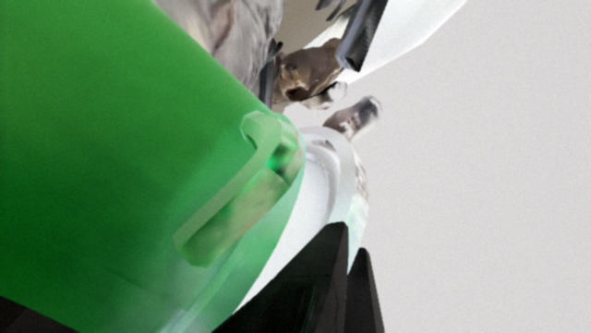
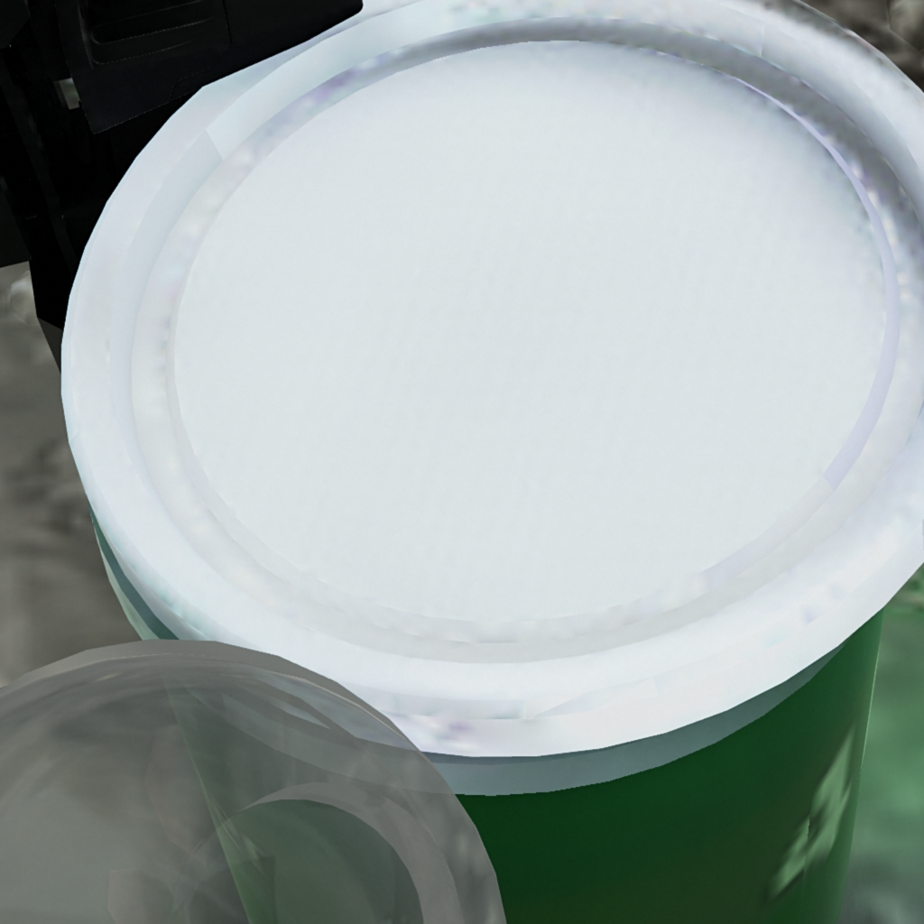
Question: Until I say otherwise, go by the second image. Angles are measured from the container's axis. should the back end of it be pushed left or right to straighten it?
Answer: right

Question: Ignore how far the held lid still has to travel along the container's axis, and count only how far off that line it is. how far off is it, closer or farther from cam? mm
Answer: farther, 7.2 mm

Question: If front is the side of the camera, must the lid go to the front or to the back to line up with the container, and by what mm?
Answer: To the front, 7.2 mm.

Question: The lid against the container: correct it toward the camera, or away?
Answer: toward the camera

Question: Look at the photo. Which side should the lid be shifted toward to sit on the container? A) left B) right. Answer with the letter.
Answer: A

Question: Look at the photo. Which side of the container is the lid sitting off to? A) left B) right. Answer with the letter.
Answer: B

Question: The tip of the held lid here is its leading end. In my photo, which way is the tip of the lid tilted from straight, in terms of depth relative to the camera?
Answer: Away from the camera

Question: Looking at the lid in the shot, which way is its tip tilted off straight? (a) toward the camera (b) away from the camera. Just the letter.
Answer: b
